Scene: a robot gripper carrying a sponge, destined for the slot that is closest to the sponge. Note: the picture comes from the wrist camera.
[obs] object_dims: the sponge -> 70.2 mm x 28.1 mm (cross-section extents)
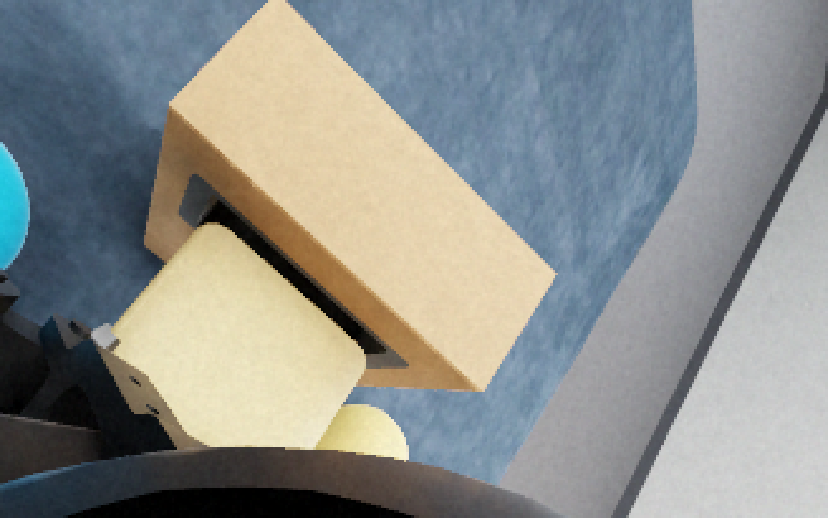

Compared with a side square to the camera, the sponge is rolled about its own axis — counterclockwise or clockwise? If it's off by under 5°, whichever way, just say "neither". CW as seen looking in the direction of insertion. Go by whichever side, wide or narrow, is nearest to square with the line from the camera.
clockwise
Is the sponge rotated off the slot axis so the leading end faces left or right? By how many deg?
1° left
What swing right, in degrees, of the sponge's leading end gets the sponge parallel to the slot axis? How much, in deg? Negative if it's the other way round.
1
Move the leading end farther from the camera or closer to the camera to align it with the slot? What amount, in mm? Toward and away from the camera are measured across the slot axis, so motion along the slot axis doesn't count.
Unclear from this view: probably between 9.0 mm closer and 2.0 mm farther. A closer look or another angle would help.
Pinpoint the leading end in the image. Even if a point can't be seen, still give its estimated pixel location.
(281, 294)
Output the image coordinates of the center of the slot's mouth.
(286, 285)
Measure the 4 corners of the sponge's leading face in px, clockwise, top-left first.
(220, 217), (369, 350), (329, 354), (200, 242)
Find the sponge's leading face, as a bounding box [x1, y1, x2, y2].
[200, 217, 369, 354]
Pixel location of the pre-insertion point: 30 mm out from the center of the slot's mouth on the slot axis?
(232, 353)
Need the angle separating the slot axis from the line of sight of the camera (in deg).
69
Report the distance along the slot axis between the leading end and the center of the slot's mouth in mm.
3.5 mm
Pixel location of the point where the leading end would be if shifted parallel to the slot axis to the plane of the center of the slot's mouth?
(287, 286)
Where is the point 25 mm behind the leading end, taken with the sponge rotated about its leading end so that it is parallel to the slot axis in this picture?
(236, 351)
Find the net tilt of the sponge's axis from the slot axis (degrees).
2
